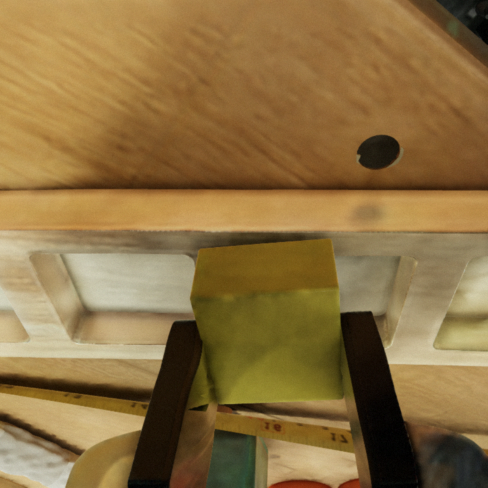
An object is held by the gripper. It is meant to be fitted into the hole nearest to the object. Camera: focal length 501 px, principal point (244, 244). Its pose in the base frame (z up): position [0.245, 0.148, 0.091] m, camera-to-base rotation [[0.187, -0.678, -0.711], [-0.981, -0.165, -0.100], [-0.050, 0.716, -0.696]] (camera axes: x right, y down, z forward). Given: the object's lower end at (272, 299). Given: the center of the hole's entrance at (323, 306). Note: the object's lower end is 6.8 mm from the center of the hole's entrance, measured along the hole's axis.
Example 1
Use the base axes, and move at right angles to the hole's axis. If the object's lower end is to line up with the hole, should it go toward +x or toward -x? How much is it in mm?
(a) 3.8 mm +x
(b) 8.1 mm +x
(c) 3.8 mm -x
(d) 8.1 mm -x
d
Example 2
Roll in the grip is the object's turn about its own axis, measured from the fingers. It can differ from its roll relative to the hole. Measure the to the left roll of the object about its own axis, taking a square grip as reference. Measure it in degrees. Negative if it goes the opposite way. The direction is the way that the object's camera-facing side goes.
0
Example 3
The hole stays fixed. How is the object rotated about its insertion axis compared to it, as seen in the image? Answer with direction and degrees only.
counterclockwise 6 degrees
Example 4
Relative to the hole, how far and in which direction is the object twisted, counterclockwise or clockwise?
It's twisted 6° counterclockwise.
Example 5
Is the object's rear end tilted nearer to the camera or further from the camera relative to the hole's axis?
Nearer
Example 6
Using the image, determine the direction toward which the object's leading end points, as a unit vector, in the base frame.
[-0.18, -0.04, -0.98]
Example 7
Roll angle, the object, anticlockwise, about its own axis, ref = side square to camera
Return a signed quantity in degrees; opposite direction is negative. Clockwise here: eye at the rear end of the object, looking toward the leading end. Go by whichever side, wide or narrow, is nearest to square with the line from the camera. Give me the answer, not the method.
6
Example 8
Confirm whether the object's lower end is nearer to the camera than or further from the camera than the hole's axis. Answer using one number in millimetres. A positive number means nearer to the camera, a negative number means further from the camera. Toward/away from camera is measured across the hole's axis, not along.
12.0
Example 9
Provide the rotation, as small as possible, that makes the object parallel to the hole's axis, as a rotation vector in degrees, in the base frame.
[2, -10, 0]
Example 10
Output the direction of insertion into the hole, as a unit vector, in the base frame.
[0.00, 0.00, -1.00]
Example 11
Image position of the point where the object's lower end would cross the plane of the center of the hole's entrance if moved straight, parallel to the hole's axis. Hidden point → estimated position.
(272, 276)
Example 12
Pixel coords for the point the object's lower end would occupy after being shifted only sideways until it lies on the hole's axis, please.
(324, 329)
